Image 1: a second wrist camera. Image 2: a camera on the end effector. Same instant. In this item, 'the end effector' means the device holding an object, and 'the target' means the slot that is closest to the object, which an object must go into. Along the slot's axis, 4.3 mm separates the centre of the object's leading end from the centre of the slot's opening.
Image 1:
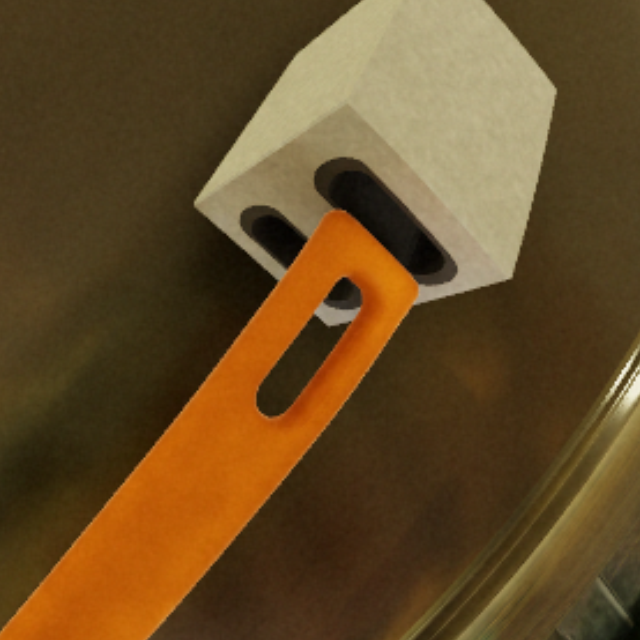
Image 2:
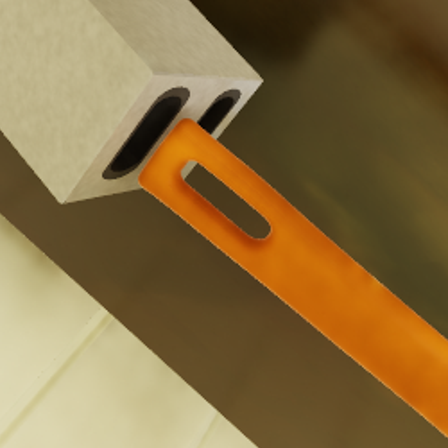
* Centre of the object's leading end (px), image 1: [380, 245]
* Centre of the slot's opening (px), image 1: [387, 225]
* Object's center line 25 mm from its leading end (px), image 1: [293, 370]
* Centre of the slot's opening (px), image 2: [146, 135]
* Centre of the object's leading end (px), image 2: [158, 147]
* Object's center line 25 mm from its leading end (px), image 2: [240, 215]
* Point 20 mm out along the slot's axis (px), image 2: [199, 196]
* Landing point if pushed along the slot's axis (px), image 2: [147, 133]
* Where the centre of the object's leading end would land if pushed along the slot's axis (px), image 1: [389, 227]

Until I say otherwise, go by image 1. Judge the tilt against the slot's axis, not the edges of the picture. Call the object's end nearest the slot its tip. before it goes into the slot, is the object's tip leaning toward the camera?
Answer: yes

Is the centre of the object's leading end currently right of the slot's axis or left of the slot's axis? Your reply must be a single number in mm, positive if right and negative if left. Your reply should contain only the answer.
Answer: 0.4

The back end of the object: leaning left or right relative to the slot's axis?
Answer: Left

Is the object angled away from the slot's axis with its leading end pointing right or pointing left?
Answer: Right

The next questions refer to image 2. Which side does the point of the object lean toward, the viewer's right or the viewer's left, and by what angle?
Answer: The viewer's left, 9°

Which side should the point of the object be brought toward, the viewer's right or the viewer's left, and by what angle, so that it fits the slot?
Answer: The viewer's right, 9°
